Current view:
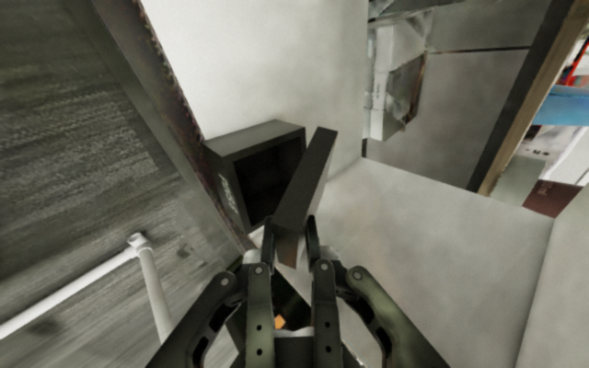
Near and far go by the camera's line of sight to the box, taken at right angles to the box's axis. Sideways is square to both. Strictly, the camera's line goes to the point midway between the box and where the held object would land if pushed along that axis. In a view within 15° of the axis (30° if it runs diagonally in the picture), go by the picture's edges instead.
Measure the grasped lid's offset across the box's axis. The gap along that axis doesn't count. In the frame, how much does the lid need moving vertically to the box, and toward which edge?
3 mm, toward the top edge
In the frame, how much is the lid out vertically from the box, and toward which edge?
3 mm, toward the bottom edge
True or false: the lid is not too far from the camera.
True
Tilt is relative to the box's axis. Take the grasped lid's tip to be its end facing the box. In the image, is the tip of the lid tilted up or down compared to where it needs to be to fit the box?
down
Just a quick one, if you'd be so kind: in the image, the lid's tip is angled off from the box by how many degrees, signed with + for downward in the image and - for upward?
+14°
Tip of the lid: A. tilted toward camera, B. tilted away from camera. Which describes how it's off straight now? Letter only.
A
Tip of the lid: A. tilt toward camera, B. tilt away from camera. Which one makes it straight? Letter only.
B
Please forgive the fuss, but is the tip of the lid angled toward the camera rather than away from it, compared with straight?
Yes
